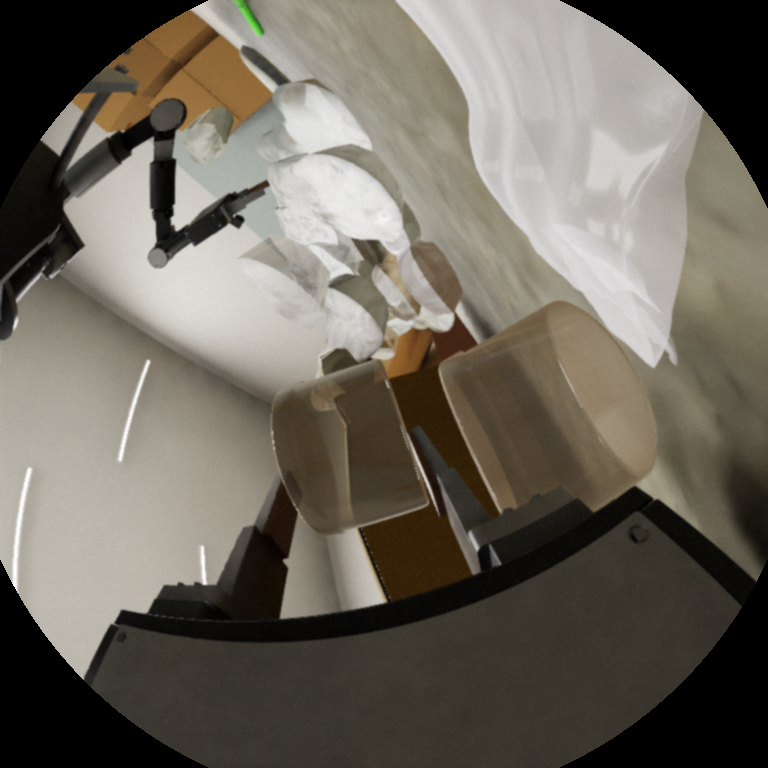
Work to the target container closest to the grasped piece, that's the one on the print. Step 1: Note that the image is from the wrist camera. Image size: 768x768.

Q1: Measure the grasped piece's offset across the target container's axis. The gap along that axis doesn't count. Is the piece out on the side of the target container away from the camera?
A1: Yes
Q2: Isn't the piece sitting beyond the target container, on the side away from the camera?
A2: Yes
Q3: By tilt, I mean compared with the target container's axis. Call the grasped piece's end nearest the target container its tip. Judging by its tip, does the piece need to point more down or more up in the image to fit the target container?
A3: up
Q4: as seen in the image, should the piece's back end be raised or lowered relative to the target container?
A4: it should be lowered.
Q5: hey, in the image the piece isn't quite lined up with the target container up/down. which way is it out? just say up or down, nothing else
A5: up
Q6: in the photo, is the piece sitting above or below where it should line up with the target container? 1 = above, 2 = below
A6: 1
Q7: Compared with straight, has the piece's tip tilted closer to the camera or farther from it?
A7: Farther from the camera.
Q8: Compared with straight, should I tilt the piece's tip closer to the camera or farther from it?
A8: Closer to the camera.
